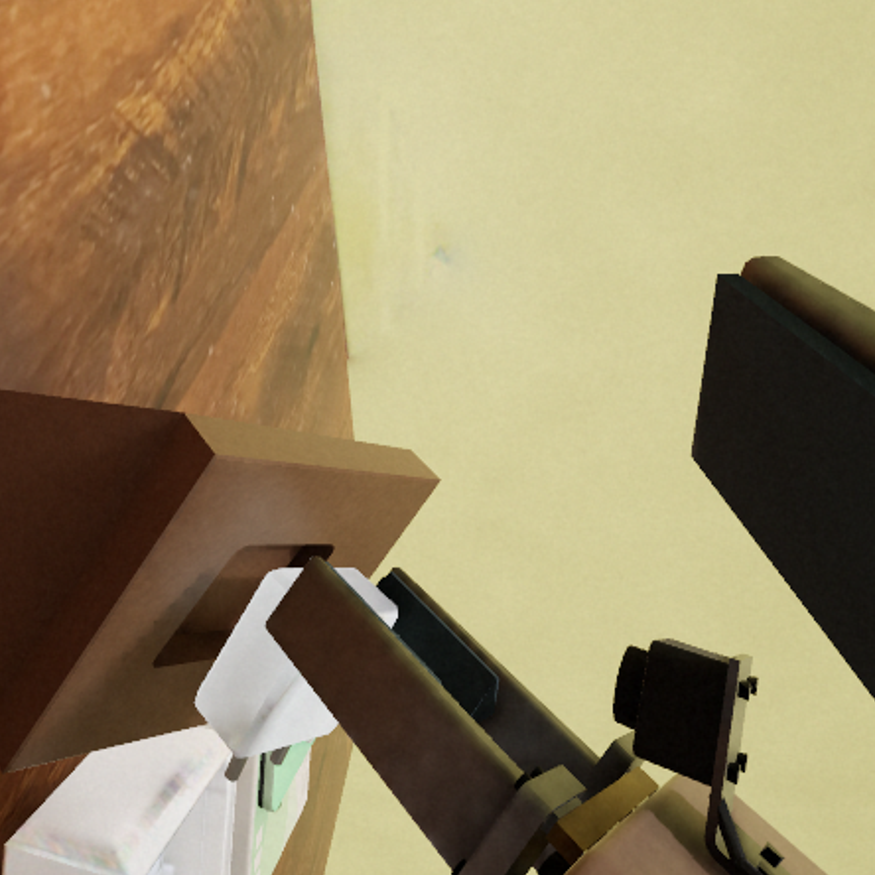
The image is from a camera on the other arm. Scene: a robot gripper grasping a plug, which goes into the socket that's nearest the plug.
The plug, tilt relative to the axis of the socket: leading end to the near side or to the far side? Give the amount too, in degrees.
far side, 4°
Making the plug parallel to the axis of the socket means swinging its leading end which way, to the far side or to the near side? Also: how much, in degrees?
near side, 4°
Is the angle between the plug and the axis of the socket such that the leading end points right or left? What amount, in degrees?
left, 8°
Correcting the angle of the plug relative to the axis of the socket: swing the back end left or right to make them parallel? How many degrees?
left, 8°
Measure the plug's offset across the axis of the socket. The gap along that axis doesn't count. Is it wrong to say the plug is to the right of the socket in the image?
No
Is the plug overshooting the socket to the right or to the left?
right
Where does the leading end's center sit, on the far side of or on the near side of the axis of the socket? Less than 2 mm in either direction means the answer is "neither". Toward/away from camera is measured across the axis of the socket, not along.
near side
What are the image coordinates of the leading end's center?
(277, 628)
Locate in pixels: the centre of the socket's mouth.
(248, 603)
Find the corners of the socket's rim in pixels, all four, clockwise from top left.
(233, 545), (337, 544), (261, 651), (148, 669)
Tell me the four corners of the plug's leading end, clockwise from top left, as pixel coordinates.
(262, 565), (353, 564), (290, 682), (189, 702)
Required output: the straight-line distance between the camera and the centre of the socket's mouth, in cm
27.0 cm
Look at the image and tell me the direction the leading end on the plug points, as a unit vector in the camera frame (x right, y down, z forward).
[-0.68, -0.38, 0.62]
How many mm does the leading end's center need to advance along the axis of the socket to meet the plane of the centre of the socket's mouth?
14.3 mm
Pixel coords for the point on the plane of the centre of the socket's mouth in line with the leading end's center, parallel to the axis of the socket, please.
(251, 591)
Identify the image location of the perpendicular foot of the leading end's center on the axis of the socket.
(274, 640)
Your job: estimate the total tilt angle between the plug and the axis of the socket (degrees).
9°
